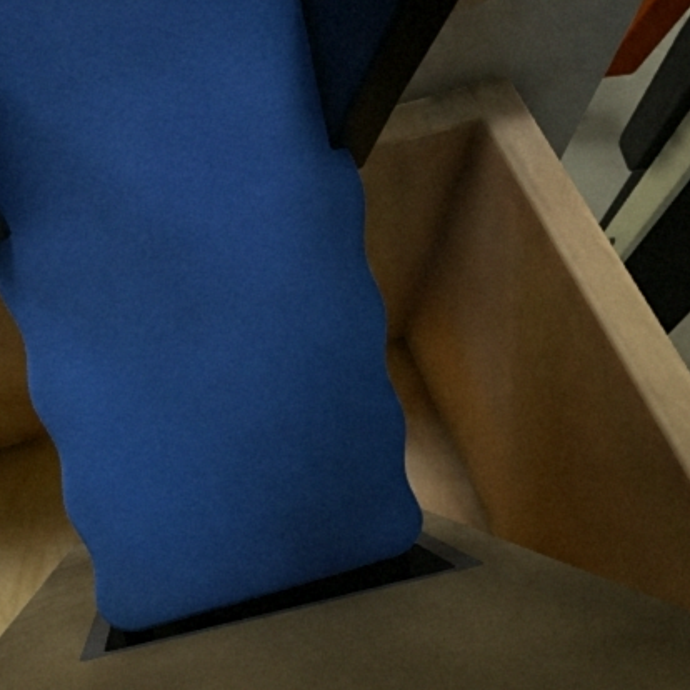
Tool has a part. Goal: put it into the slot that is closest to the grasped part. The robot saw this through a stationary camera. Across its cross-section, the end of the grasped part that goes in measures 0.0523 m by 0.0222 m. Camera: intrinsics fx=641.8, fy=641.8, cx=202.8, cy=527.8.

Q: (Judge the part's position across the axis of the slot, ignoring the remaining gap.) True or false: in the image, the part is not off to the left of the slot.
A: False
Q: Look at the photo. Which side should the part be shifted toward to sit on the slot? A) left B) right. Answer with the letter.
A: B
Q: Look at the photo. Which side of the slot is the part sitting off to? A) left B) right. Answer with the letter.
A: A
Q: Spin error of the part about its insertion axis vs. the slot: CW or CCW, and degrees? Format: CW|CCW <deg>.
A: CCW 4.5
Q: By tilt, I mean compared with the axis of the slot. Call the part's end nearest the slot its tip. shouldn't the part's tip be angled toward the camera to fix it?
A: yes
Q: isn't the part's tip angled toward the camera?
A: no
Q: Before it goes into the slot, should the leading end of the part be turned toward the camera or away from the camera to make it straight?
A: toward
